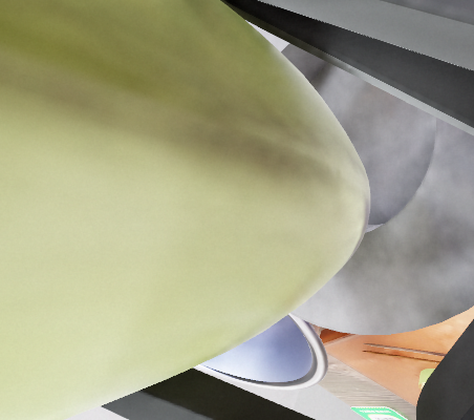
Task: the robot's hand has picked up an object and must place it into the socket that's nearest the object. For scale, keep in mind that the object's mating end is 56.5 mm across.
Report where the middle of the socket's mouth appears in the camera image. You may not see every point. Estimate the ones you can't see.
(328, 134)

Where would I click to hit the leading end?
(297, 203)

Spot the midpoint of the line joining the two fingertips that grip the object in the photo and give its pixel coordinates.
(40, 153)

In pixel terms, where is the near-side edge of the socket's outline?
(436, 122)

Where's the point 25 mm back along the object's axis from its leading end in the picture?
(237, 195)

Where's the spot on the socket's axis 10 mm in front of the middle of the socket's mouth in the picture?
(309, 132)

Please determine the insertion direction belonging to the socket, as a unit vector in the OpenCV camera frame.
[0.57, -0.11, 0.81]

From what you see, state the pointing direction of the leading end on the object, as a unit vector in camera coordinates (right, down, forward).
[0.55, 0.06, 0.83]

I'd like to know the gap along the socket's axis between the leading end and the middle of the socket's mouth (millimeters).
7.5

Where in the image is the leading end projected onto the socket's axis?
(314, 132)

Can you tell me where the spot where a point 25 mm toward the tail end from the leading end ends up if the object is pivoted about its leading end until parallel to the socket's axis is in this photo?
(236, 214)

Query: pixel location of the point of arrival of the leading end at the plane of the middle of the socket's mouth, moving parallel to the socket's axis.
(311, 201)

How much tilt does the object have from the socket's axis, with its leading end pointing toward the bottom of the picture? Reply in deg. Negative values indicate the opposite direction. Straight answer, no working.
9.8

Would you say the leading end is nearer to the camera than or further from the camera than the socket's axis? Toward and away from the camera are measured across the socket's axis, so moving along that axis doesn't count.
further

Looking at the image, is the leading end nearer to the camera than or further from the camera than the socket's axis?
further

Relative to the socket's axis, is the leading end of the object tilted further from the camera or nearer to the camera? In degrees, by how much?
1.4 deg further

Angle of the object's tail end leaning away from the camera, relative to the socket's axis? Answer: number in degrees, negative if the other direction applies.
-1.4

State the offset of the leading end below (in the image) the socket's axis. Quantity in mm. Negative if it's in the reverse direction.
18.8

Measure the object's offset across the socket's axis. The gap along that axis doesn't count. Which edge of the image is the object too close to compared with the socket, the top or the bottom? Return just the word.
bottom
